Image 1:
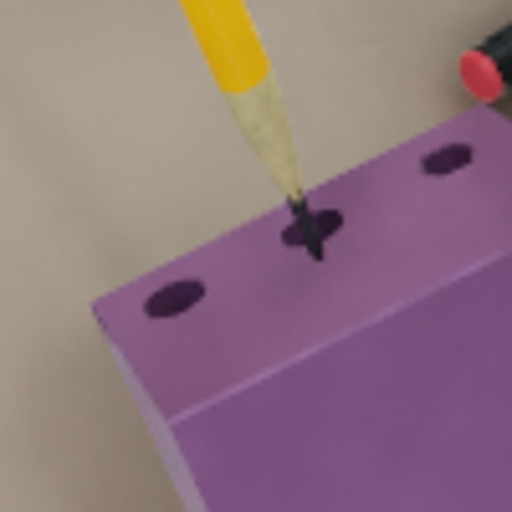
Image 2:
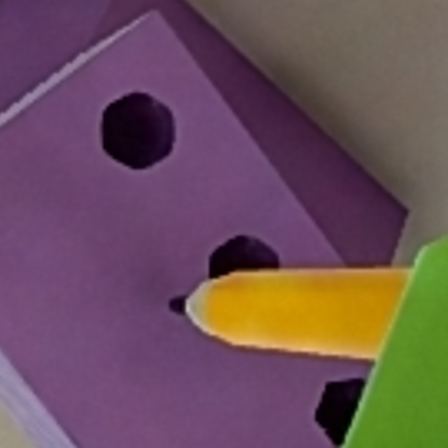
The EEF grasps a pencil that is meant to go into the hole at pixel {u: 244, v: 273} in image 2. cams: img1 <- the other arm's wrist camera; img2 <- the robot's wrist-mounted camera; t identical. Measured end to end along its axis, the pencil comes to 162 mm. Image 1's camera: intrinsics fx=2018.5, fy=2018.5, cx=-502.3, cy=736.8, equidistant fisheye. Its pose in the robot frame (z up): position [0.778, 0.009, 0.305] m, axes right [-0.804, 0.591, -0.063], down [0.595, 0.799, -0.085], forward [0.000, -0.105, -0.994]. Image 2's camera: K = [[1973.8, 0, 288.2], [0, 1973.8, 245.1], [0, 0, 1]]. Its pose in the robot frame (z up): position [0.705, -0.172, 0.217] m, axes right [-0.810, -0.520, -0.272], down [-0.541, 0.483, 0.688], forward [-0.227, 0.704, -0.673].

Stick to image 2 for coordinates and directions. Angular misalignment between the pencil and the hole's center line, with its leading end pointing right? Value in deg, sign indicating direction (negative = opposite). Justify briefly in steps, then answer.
Leading end at [174, 305]
50 mm back along its center line: [311, 311]
If it were straight, that would be at [299, 311]
The difference has a component of 12.1 px right
At about 10.63 px/mm, that's 12.1 / 10.63 = 1.1 mm
Its tail end leans asin(1.1 / 50) = 1° that way, so its leading end points left
Answer: -1
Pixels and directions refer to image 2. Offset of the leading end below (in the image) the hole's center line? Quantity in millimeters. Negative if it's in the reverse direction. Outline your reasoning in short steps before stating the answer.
Leading end at [174, 305], hole at [244, 273]
Gap along the axis ≈ 0.1 mm
Pushed straight in, it lands at [174, 305]
Its miss has a component of 31.6 px toward the bottom of the picture
Scale that way ≈ 8.7 px/mm
Offset = 31.6 / 8.7 = 3.6 mm
Answer: 3.6
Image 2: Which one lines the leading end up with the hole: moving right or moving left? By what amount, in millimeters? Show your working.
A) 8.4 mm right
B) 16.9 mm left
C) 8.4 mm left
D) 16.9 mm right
Leading end at [174, 305], hole at [244, 273]
Gap along the axis ≈ 0.1 mm
Pushed straight in, it lands at [174, 305]
Its miss has a component of 70.6 px left
Scale that way ≈ 8.44 px/mm
Offset = 70.6 / 8.44 = 8.4 mm
Answer: A
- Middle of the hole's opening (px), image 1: [312, 228]
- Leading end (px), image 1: [320, 259]
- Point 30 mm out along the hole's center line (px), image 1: [224, 26]
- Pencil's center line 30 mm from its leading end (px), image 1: [232, 49]
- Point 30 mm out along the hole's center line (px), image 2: [321, 272]
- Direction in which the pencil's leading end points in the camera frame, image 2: [-0.30, 0.02, 0.95]
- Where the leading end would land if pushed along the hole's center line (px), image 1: [320, 260]
